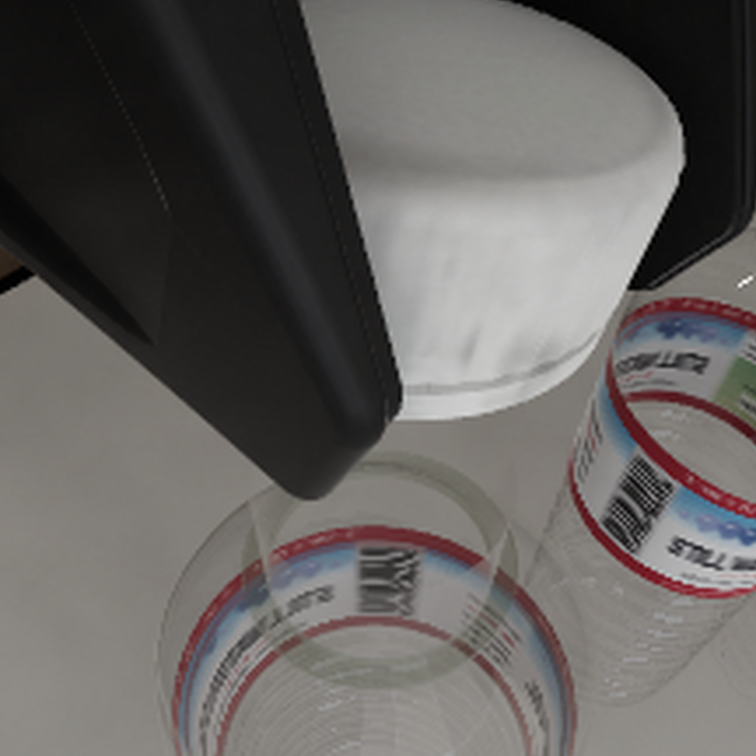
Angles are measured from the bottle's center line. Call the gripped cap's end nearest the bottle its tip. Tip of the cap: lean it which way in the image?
Right
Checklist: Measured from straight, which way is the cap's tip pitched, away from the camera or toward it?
The tip is pitched 4.7° away from the camera.
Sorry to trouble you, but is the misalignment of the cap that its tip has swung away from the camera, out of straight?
Yes
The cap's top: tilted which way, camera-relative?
Toward the camera.
